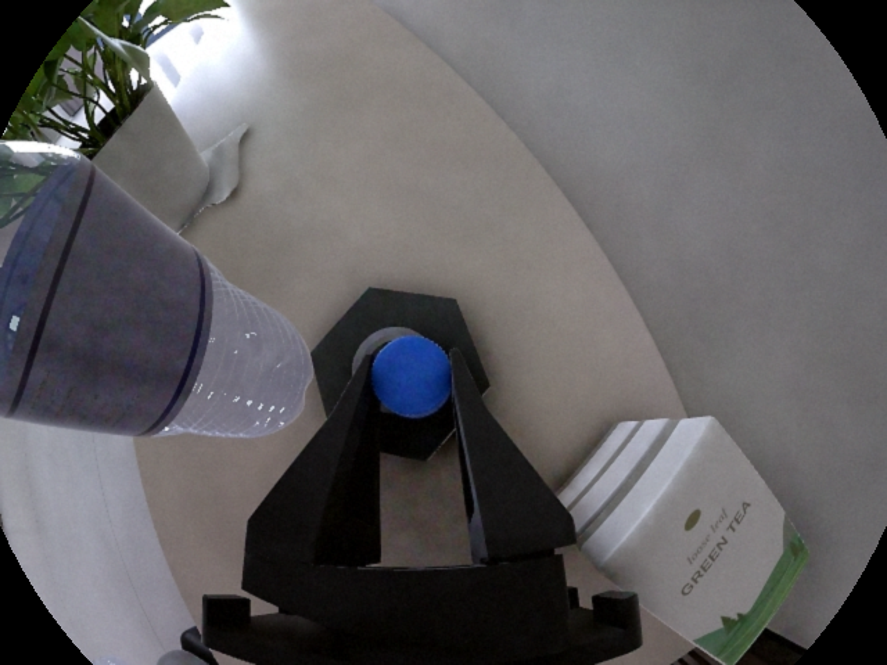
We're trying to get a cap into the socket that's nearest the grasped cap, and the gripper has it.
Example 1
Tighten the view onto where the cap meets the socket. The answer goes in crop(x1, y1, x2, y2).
crop(320, 290, 550, 520)
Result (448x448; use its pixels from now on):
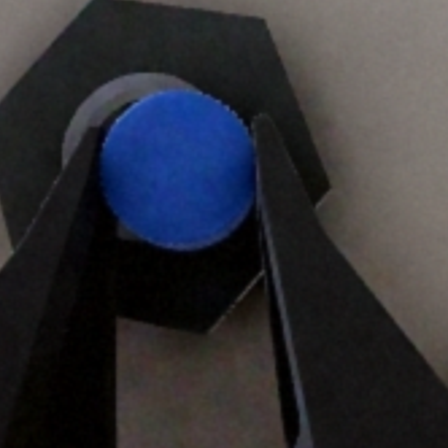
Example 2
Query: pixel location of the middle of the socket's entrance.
(143, 155)
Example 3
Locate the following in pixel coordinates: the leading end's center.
(183, 175)
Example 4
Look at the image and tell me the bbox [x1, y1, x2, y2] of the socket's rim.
[77, 88, 212, 224]
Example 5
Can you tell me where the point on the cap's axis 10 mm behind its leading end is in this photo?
(178, 167)
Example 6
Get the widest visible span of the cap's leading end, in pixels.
149 px
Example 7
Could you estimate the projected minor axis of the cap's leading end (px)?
146 px
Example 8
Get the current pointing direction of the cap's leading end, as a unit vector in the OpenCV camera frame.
[0.01, 0.29, 0.96]
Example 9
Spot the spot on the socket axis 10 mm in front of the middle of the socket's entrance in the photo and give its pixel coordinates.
(132, 146)
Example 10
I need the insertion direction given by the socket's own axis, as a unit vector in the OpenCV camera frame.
[0.07, 0.28, 0.96]
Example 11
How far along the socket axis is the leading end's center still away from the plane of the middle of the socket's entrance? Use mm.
10.5 mm
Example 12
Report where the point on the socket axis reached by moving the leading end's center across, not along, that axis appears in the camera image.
(132, 146)
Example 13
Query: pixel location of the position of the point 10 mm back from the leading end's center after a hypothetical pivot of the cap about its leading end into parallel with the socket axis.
(174, 167)
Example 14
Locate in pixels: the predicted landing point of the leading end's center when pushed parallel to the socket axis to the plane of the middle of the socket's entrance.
(190, 182)
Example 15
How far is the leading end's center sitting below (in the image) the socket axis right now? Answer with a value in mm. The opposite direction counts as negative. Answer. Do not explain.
5.9
